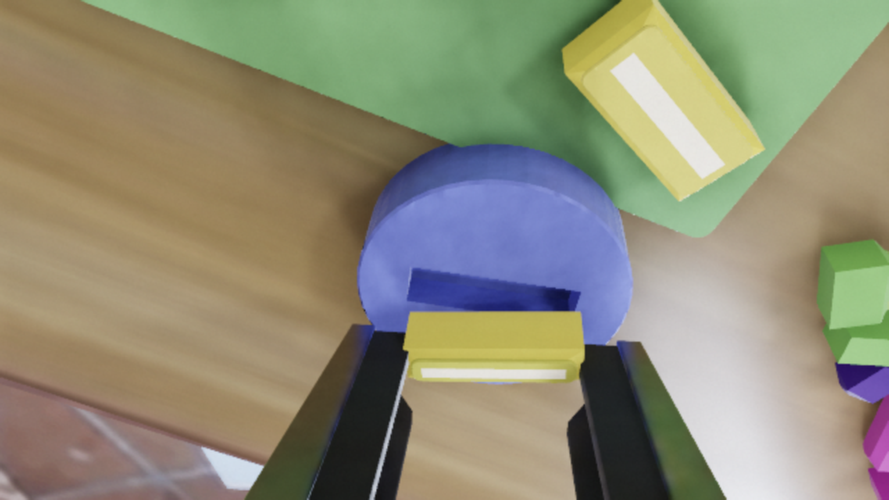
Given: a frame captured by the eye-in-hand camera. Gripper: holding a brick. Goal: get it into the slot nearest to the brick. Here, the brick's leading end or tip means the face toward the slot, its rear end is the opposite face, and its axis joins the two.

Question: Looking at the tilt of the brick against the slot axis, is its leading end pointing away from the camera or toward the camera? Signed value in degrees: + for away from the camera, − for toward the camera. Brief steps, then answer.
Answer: Leading end at [494, 326]
10 mm back along its center line: [493, 366]
If it were straight, that would be at [493, 366]
The difference has a component of 0.7 px toward the camera
At about 3.71 px/mm, that's 0.7 / 3.71 = 0.2 mm
Its rear end leans asin(0.2 / 10) = 1° that way, so its leading end points away from the camera
So: 1
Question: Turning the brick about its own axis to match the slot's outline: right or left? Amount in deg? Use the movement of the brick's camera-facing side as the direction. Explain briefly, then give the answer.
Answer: Across its leading end, its midline runs from [412, 326] to [580, 326]
Matched to the slot, that would run from [412, 314] to [577, 339]
So it's rolled about 12° left
So: Right, 12°
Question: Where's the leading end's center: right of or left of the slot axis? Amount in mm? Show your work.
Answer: Leading end at [494, 326], slot at [492, 296]
Gap along the axis ≈ 6.1 mm
Pushed straight in, it lands at [495, 304]
Its miss has a component of 4.0 px right
Scale that way ≈ 5.09 px/mm
Offset = 4.0 / 5.09 = 0.8 mm
So: Right, 0.8 mm
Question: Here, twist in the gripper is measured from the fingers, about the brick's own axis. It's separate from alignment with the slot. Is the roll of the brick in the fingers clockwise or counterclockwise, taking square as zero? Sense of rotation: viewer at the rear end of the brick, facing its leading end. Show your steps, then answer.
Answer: Across its leading end, its midline runs from [412, 326] to [580, 326]
Square in the fingers, that would run from [411, 321] to [579, 332]
So it's rolled about 5° counterclockwise
So: Counterclockwise
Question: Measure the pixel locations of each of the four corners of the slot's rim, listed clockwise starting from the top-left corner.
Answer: [410, 267], [581, 291], [570, 324], [406, 300]
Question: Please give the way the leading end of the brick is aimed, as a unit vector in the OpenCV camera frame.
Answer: [0.09, -0.62, 0.78]
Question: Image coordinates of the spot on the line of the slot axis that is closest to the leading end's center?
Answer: [491, 318]
